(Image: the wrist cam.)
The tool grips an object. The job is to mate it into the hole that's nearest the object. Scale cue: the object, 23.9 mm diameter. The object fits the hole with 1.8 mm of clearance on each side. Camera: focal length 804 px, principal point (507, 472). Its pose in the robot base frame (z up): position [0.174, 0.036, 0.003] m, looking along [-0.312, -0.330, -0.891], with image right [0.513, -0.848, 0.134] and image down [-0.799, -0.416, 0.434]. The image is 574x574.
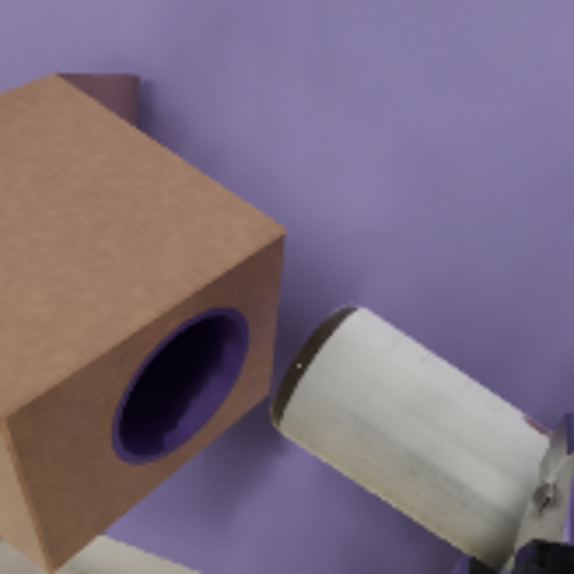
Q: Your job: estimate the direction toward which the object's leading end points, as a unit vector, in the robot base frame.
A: [0.03, 0.95, -0.30]

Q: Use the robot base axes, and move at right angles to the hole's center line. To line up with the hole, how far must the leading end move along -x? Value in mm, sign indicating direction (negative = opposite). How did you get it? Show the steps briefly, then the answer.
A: Move down in the image ≈ 14.8 mm, along [-0.92, 0.17, 0.35]
Move farther from the camera ≈ 3.5 mm, along [-0.39, -0.40, -0.83]
x: 14.8 × -0.92 + 3.5 × -0.39 = -15.0 mm
So: +15.0

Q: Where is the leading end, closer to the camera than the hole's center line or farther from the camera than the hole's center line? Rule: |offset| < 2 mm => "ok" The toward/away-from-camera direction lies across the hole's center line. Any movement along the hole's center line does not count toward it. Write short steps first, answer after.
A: Leading end at (309, 361), hole at (185, 387)
Gap along the axis ≈ 15.7 mm
Pushed straight in, it lands at (231, 308)
Its miss has a component of 10.3 px closer to the camera
Scale that way ≈ 2.94 px/mm
Offset = 10.3 / 2.94 = 3.5 mm
So: closer

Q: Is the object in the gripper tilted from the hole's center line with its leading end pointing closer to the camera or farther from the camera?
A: closer

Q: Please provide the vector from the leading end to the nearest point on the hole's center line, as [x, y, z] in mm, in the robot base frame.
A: [-15.0, 1.1, 2.3]

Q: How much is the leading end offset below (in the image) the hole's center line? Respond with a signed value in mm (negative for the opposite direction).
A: -14.8

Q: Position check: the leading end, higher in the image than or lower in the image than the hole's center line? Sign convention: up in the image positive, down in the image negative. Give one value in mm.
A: +14.8

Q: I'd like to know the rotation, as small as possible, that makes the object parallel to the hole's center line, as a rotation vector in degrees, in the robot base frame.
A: [-8, 1, 1]

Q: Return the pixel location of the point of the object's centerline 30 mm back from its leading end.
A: (467, 465)

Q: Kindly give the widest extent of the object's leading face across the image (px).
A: 146 px

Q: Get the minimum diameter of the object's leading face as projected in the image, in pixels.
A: 33 px

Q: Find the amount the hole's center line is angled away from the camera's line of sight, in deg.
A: 64°

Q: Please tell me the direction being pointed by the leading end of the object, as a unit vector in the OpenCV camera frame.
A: [-0.83, -0.55, -0.06]

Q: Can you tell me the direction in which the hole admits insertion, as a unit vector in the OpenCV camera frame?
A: [-0.82, -0.56, 0.09]

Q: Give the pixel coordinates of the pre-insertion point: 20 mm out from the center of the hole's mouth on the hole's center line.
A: (282, 455)

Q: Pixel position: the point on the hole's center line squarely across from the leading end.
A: (261, 441)

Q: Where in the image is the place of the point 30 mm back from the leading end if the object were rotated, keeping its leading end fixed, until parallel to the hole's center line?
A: (463, 467)
